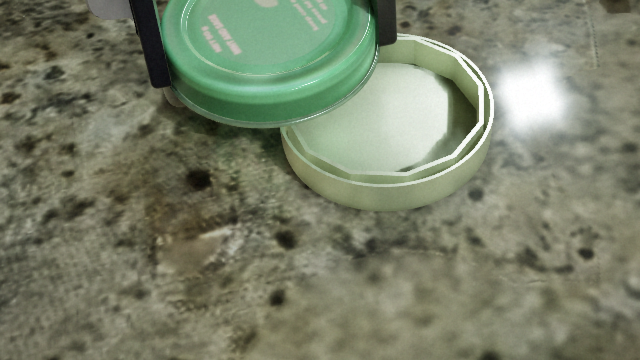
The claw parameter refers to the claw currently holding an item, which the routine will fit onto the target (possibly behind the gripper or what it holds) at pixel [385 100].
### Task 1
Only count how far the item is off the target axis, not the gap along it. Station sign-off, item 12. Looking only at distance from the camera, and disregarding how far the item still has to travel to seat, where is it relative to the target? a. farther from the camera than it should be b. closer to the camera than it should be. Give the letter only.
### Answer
a
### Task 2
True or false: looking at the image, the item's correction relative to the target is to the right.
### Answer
True
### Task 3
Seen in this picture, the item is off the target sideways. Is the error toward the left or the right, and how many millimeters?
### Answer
Toward the left, 35.2 mm
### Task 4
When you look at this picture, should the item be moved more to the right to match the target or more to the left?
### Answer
right
